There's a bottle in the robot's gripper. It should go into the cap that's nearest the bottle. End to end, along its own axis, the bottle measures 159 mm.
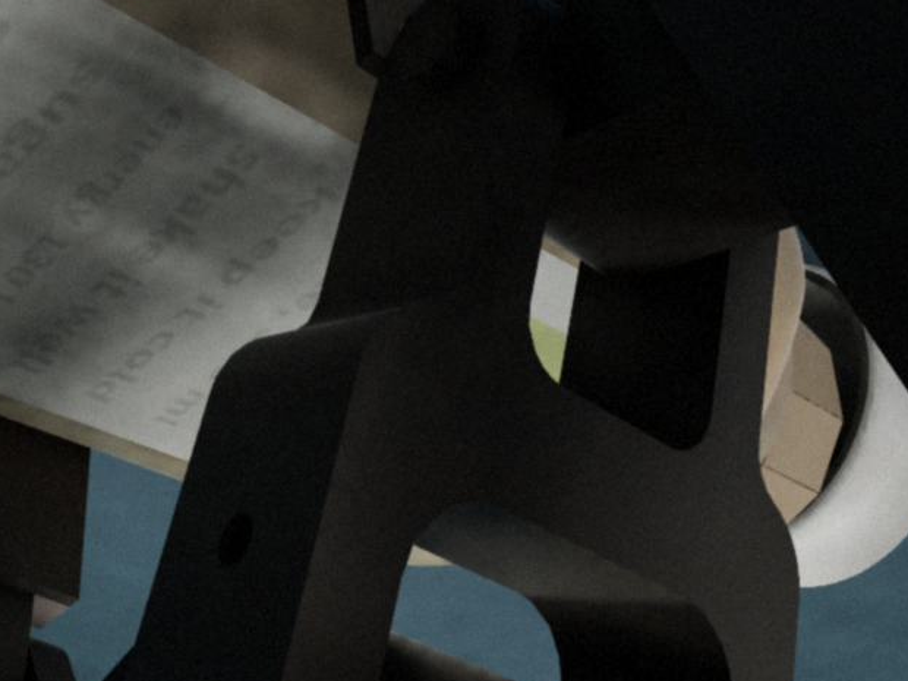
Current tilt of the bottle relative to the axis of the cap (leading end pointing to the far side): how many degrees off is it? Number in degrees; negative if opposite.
11

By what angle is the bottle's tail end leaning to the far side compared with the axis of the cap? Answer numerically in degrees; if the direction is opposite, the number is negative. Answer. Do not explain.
-11

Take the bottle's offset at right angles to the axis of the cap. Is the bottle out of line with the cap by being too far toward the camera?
Yes

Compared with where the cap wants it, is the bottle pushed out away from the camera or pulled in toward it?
Pulled in

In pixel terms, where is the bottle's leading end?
(715, 422)

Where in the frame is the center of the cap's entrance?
(744, 402)

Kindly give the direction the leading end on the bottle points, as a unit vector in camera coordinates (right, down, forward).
[0.74, 0.41, 0.53]

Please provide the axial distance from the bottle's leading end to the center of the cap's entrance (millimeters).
5.4

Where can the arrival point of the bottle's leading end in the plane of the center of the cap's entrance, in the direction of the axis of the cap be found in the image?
(744, 437)

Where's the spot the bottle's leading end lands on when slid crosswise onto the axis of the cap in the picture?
(715, 387)

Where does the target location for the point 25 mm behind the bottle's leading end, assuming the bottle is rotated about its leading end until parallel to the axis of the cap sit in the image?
(570, 349)
